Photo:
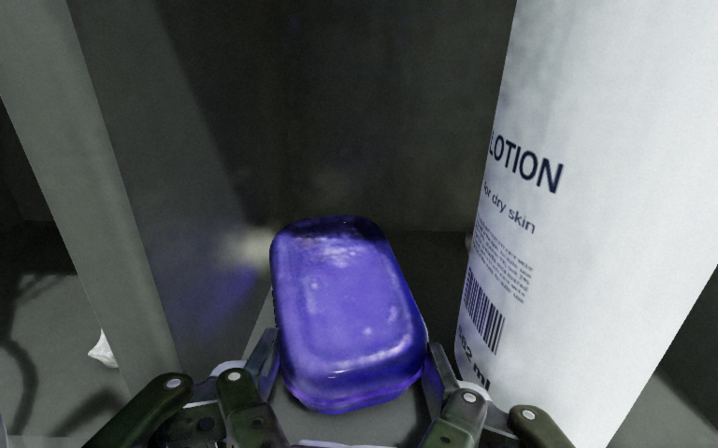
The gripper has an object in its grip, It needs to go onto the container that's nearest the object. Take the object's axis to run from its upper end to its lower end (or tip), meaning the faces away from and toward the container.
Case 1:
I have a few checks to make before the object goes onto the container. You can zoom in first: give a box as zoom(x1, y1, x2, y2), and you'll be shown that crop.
zoom(260, 108, 600, 448)
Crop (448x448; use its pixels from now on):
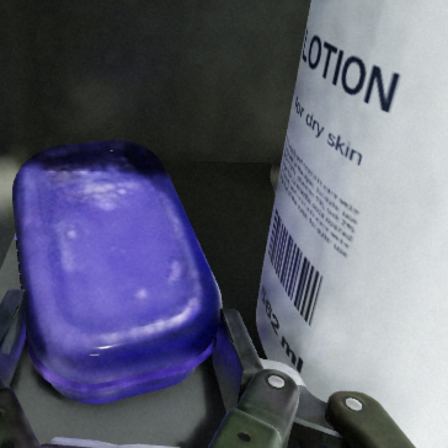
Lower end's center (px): (107, 240)
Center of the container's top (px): (106, 268)
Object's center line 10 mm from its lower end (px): (108, 225)
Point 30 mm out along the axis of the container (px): (105, 210)
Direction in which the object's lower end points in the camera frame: [-0.07, 0.73, 0.68]
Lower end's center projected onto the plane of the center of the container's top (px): (107, 269)
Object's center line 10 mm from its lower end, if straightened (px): (107, 221)
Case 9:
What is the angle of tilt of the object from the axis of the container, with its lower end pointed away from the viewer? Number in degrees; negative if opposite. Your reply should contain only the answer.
15.1
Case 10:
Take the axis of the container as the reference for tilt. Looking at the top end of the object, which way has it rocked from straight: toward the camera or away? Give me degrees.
Toward the camera, 15.1°
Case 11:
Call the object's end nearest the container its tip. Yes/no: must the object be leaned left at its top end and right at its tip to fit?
yes
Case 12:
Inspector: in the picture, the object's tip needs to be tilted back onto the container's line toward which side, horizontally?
Right
